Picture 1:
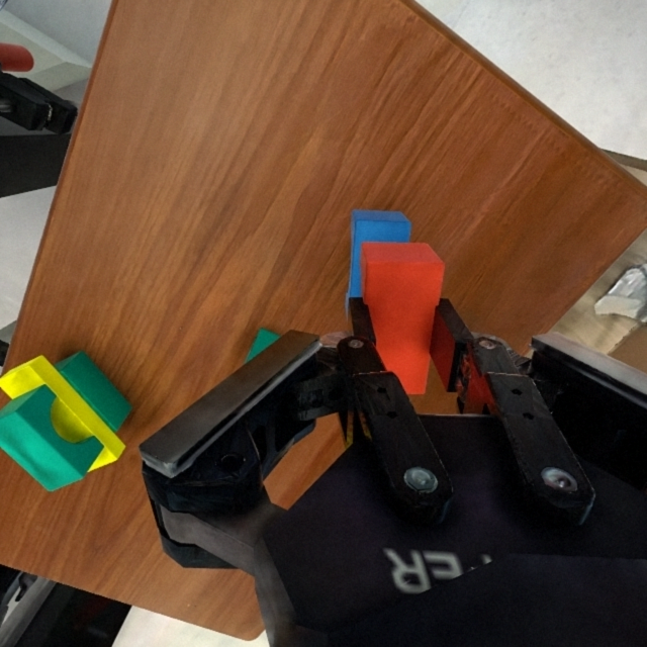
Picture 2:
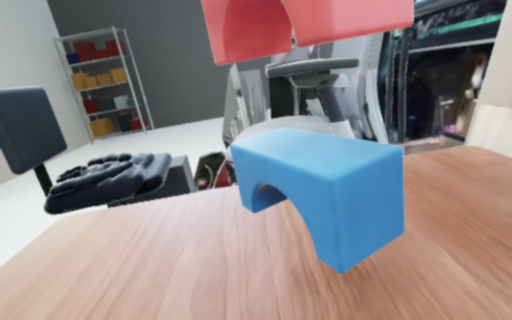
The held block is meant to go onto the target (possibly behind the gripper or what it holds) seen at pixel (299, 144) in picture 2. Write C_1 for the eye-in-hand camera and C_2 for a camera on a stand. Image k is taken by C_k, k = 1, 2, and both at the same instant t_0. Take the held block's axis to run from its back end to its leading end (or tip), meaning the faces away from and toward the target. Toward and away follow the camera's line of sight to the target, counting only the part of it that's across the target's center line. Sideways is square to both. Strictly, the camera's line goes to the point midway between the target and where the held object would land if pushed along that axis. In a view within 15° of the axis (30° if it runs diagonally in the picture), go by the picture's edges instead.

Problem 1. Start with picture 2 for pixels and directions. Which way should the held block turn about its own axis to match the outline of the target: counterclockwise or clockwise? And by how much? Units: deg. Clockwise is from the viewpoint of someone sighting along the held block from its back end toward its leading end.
1° clockwise

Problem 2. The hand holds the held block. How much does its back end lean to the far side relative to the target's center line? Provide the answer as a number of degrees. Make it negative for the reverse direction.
-1

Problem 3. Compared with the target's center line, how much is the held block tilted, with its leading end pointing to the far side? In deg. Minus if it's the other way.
+1

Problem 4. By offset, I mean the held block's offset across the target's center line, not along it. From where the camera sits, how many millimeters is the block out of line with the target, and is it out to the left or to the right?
2.3 mm, to the right

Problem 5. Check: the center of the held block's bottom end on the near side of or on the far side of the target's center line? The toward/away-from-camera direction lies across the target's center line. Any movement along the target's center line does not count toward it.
Near side

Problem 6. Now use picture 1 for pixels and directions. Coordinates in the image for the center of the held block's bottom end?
(388, 304)

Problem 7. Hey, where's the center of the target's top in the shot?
(378, 277)

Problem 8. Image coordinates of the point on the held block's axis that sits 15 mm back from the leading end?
(393, 318)

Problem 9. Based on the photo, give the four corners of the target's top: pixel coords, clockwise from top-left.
(355, 220), (412, 222), (398, 328), (347, 327)

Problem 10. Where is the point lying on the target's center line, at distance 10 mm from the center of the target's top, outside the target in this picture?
(380, 284)

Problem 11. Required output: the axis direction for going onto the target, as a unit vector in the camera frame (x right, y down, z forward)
[0.00, -0.44, 0.90]

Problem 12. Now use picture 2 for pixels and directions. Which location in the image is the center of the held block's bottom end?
(294, 50)

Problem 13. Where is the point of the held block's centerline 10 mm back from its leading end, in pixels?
(289, 15)

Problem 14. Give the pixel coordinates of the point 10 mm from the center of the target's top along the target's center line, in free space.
(296, 116)

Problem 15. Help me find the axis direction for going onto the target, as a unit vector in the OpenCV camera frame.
[0.18, 0.93, 0.31]

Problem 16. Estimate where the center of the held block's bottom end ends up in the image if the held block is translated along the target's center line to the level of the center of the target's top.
(306, 144)

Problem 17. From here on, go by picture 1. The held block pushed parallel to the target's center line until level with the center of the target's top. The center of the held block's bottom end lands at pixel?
(379, 281)

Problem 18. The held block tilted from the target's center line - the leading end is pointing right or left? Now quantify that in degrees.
1° right

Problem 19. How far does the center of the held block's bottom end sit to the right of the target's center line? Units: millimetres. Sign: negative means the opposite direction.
+0.2
